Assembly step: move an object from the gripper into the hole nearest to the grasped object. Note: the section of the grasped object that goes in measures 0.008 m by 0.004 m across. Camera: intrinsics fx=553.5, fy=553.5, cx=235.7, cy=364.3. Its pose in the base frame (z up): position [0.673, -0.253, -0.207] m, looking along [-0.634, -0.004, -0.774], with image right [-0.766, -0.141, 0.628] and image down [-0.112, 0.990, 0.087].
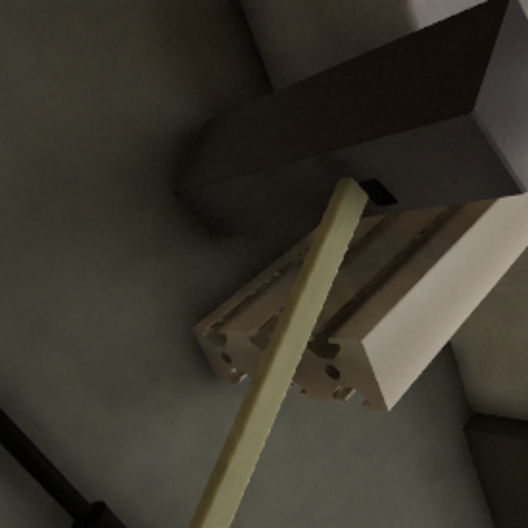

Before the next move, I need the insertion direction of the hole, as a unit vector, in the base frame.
[-0.29, -0.96, 0.00]
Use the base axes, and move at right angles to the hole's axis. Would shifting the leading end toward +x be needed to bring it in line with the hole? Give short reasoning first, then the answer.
Move to the right ≈ 5.6 mm, along [-0.68, 0.20, 0.70]
Move away from the viewer ≈ 4.4 mm, along [-0.67, 0.20, -0.71]
x: 5.6 × -0.68 + 4.4 × -0.67 = -6.8 mm
Answer: No
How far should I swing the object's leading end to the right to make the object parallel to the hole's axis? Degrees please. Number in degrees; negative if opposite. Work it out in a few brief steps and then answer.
Leading end at (354, 186)
50 mm back along its center line: (271, 381)
If it were straight, that would be at (282, 384)
The difference has a component of 11.2 px to the left
At about 4.61 px/mm, that's 11.2 / 4.61 = 2.4 mm
Its back end leans asin(2.4 / 50) = 3° that way, so its leading end points to the right
Answer: -3
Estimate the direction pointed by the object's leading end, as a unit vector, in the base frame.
[-0.30, -0.95, 0.05]
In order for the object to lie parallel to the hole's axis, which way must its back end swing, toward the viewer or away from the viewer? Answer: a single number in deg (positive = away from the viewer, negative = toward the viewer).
-1
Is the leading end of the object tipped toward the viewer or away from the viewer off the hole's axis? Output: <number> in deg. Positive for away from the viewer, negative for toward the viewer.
-1
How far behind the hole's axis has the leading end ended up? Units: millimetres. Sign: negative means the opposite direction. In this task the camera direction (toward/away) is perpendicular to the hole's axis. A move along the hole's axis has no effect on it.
-4.4
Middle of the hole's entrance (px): (377, 193)
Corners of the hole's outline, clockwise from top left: (355, 182), (376, 178), (399, 203), (378, 206)
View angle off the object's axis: 60 degrees
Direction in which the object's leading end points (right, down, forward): [0.40, -0.90, 0.16]
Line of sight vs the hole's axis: 59 degrees
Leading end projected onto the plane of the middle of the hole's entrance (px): (358, 176)
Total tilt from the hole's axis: 3 degrees
